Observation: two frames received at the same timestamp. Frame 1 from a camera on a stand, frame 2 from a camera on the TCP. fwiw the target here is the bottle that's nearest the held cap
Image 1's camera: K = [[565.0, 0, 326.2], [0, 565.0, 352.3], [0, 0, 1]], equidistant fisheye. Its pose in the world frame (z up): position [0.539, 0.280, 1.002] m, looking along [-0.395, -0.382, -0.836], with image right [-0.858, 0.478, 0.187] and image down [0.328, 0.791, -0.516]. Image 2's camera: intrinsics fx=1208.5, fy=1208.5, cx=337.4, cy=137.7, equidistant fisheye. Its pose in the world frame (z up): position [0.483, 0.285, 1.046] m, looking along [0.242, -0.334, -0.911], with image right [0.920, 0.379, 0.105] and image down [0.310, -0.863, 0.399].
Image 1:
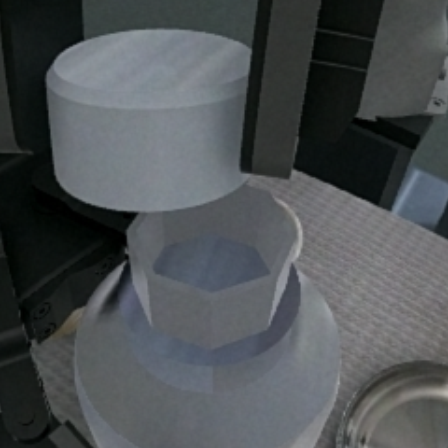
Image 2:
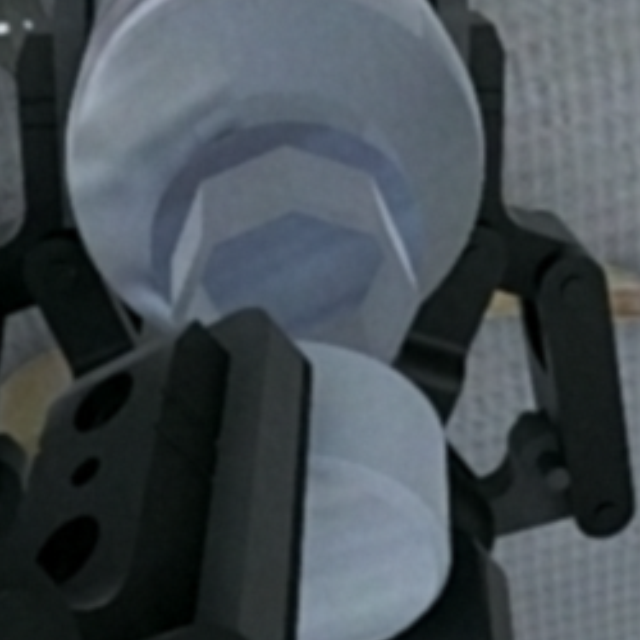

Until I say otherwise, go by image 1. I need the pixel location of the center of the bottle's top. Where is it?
(211, 230)

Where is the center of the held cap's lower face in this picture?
(154, 156)

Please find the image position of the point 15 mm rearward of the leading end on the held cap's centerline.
(155, 66)

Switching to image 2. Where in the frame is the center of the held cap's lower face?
(296, 451)

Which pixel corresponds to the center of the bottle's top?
(296, 311)

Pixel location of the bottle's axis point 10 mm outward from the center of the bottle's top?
(304, 365)

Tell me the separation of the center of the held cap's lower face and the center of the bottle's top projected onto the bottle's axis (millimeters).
6 mm

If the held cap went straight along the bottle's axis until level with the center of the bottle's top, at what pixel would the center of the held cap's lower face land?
(292, 419)

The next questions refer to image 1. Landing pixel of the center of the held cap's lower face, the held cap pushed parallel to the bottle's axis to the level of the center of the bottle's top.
(155, 183)

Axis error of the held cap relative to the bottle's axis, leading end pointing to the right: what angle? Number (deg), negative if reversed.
-1

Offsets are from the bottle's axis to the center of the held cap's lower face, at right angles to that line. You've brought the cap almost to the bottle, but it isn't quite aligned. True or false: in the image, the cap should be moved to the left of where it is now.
False

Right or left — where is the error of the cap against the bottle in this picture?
Left

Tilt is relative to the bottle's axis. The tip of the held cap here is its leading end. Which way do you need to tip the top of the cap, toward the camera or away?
toward

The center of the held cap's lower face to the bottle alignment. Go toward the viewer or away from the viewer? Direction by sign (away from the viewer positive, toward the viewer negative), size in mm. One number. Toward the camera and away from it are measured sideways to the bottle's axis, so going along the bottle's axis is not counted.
-11

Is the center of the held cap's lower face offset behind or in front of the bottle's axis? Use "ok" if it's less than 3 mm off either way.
Behind

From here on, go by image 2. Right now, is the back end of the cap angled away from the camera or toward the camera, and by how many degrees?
Away from the camera, 7 degrees

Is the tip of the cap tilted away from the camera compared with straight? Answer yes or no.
no
